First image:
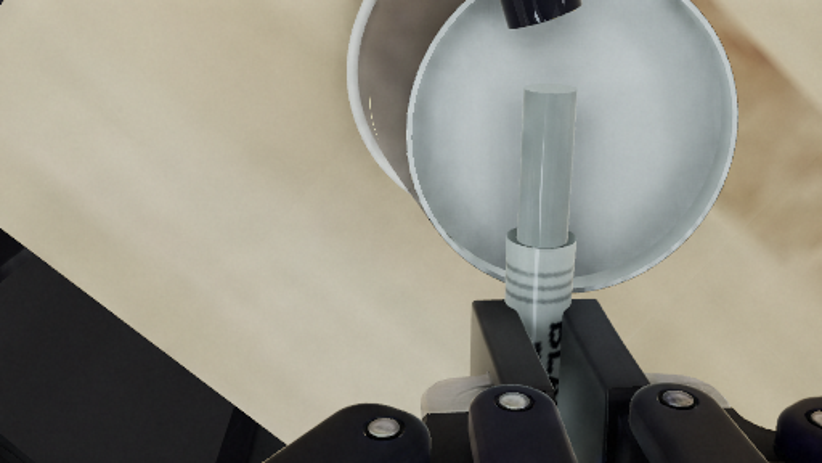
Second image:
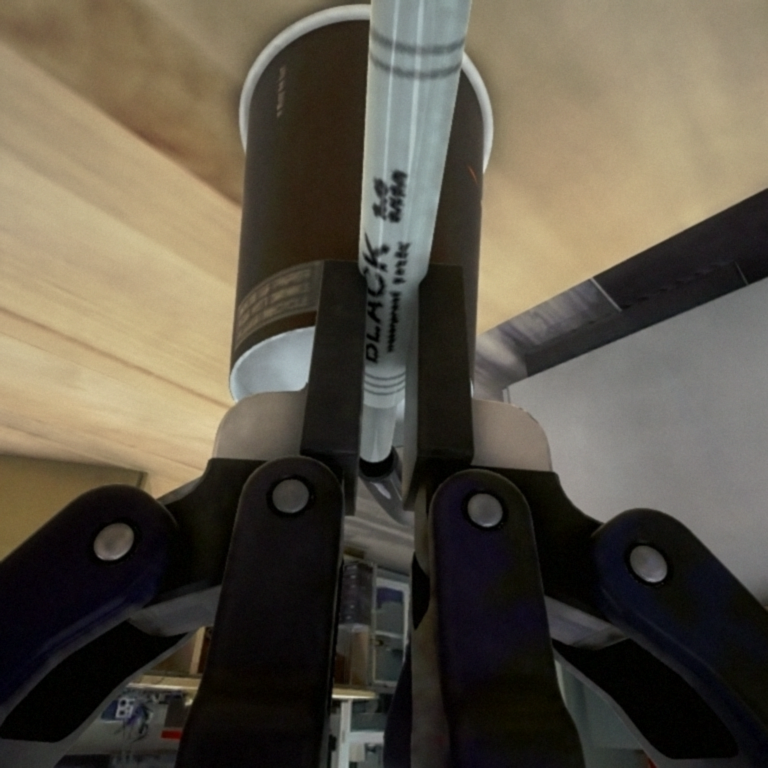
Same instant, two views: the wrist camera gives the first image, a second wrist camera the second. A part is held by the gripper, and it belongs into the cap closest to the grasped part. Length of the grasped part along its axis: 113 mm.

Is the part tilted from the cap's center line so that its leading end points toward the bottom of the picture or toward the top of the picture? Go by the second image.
Down

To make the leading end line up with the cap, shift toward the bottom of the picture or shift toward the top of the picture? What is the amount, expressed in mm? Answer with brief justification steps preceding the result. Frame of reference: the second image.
Leading end at (373,446), cap at (375,459)
Gap along the axis ≈ 11.2 mm
Pushed straight in, it lands at (384,464)
Its miss has a component of 5.7 px toward the bottom of the picture
Scale that way ≈ 3.33 px/mm
Offset = 5.7 / 3.33 = 1.7 mm
Answer: Up, 1.7 mm

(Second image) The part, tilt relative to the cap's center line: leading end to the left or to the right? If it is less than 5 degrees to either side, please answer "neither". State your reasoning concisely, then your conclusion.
Leading end at (373,446)
50 mm back along its center line: (388,309)
If it were straight, that would be at (299,325)
The difference has a component of 85.1 px to the right
At about 5.33 px/mm, that's 85.1 / 5.33 = 16.0 mm
Its tail end leans asin(16.0 / 50) = 19° that way, so its leading end points to the left
Answer: Left
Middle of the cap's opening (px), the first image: (545,17)
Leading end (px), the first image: (550,88)
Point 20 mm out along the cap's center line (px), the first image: (577,130)
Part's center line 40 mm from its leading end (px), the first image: (538,305)
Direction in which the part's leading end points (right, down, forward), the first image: [0.00, -0.94, -0.34]
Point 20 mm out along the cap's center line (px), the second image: (353,425)
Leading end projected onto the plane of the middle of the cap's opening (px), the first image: (531,23)

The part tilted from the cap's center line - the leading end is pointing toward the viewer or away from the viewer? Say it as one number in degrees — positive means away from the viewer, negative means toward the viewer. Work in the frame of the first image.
-1

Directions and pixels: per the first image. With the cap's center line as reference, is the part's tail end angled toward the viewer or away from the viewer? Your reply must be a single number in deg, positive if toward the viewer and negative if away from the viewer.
-1
